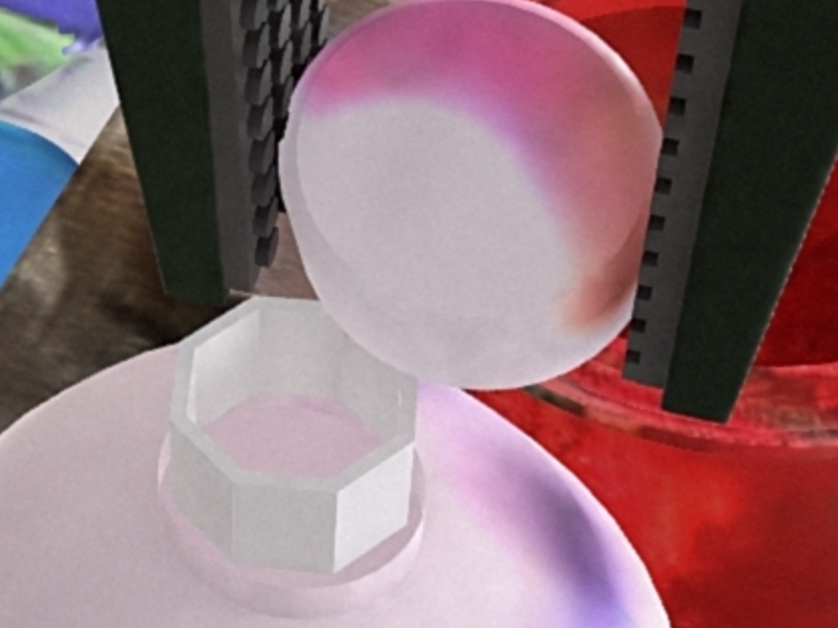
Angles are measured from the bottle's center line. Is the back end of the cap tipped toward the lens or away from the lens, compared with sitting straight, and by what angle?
Toward the lens, 26°
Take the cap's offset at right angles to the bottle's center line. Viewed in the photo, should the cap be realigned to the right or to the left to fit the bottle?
Left
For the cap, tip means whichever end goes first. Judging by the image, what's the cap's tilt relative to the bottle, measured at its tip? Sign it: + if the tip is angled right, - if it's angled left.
5°
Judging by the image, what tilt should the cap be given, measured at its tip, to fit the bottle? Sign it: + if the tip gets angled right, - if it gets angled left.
-5°
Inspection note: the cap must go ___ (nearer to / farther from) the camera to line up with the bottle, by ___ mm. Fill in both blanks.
Farther from, 3 mm
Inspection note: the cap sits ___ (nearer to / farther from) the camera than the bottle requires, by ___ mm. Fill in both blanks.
Nearer to, 3 mm
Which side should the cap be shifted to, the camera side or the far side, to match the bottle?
The far side, 3 mm.
